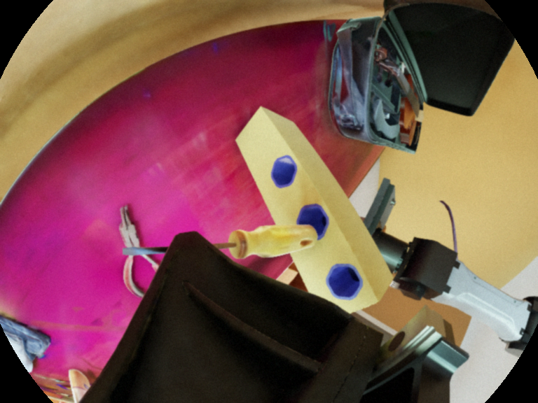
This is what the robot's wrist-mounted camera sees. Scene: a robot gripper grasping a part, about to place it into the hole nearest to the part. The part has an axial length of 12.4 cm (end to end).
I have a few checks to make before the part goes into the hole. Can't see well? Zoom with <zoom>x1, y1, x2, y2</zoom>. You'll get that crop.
<zoom>230, 170, 350, 290</zoom>
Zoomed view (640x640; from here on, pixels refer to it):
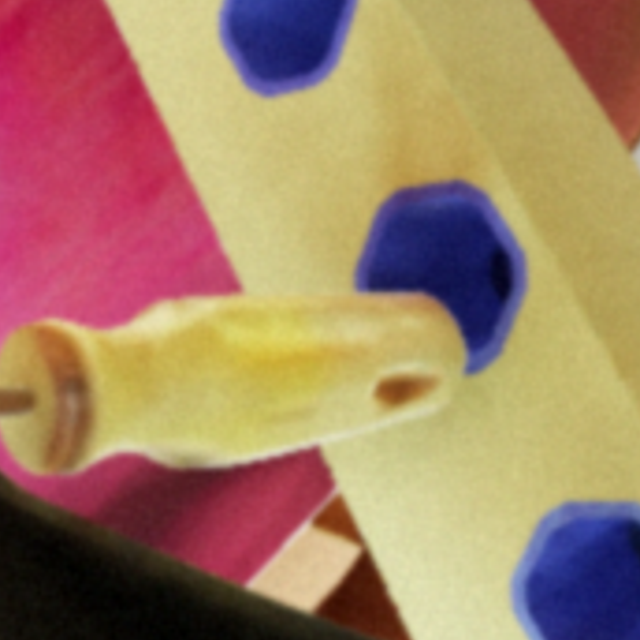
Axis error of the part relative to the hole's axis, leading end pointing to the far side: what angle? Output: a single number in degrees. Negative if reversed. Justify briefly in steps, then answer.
Leading end at [419, 352]
50 mm back along its center line: [154, 386]
If it were straight, that would be at [167, 396]
The difference has a component of 11.5 px to the far side
At about 6.26 px/mm, that's 11.5 / 6.26 = 1.8 mm
Its tail end leans asin(1.8 / 50) = 2° that way, so its leading end points to the near side
Answer: -2
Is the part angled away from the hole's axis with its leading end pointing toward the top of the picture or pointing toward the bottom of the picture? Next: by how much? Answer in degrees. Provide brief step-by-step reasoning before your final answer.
Leading end at [419, 352]
50 mm back along its center line: [154, 386]
If it were straight, that would be at [167, 396]
The difference has a component of 10.8 px toward the top of the picture
At about 9.18 px/mm, that's 10.8 / 9.18 = 1.2 mm
Its tail end leans asin(1.2 / 50) = 1° that way, so its leading end points toward the bottom of the picture
Answer: down, 1 degree
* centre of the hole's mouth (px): [436, 279]
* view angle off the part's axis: 35 degrees
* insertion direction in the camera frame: [0.69, 0.03, 0.72]
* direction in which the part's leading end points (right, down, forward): [0.72, 0.05, 0.69]
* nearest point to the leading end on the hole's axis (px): [418, 281]
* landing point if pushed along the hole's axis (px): [438, 348]
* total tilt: 2 degrees
